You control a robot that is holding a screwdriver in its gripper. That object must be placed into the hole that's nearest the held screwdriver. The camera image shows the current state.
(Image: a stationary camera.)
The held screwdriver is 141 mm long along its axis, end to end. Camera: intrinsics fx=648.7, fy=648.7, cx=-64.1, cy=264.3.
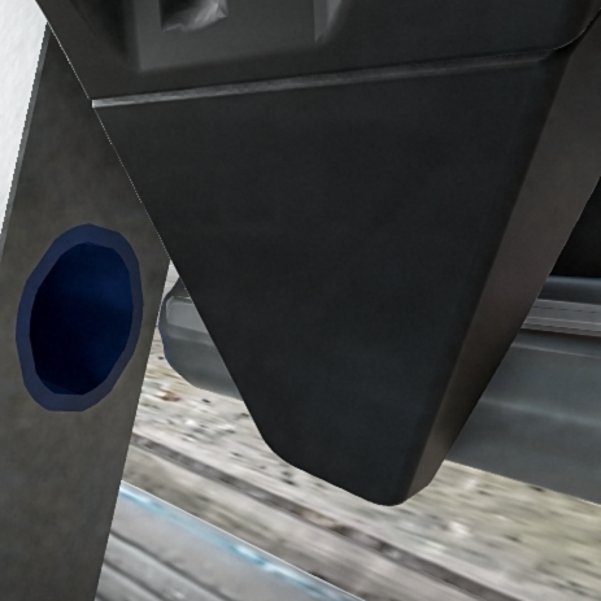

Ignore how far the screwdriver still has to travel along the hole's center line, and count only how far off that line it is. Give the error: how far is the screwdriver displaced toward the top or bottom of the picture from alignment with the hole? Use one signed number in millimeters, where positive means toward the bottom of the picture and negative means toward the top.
-3.5 mm

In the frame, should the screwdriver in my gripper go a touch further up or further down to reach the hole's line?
down

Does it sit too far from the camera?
Yes.

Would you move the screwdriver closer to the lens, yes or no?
Yes

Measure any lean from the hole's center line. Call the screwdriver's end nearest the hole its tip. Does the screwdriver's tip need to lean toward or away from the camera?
It needs to lean toward the camera.
